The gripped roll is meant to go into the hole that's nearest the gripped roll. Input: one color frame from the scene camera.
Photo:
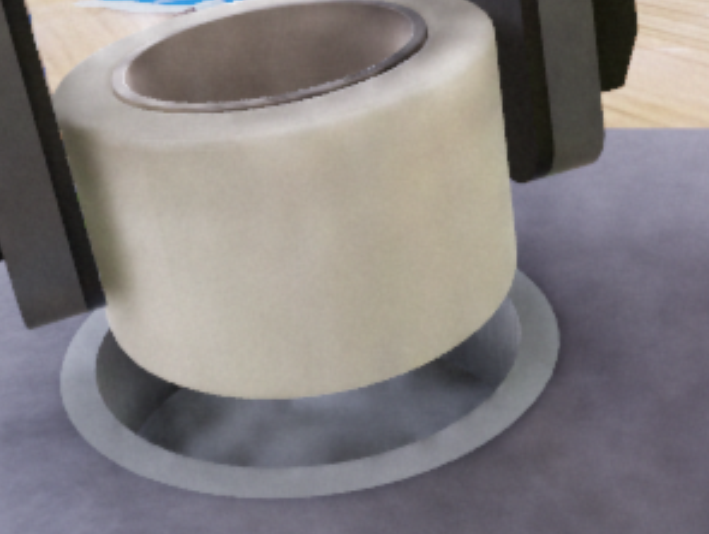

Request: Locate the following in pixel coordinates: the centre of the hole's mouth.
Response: (302, 328)
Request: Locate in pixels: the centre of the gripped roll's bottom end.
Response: (307, 268)
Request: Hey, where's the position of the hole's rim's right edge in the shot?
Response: (512, 303)
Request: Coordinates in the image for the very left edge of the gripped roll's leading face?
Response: (110, 300)
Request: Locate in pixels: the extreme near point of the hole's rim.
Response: (319, 465)
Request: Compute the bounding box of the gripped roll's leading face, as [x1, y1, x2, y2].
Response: [108, 175, 516, 402]
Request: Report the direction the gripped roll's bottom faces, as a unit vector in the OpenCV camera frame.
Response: [0.18, 0.93, 0.32]
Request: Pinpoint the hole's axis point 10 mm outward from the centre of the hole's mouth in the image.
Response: (290, 235)
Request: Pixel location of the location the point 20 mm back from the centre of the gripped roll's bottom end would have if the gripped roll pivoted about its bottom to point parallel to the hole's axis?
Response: (281, 72)
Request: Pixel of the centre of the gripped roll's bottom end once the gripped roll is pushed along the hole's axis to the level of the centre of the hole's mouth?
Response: (313, 319)
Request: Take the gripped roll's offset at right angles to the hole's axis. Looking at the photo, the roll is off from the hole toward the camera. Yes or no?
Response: No
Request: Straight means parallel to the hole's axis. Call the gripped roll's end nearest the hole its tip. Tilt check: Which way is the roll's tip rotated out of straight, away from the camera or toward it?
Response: The tip is rotated 4° away from the camera.
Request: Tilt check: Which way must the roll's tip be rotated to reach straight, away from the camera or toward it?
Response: The tip must be rotated 4° toward the camera.
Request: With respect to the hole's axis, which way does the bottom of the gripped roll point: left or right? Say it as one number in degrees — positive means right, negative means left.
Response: 3
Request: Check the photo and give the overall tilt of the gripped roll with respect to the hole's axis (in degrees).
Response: 5 degrees
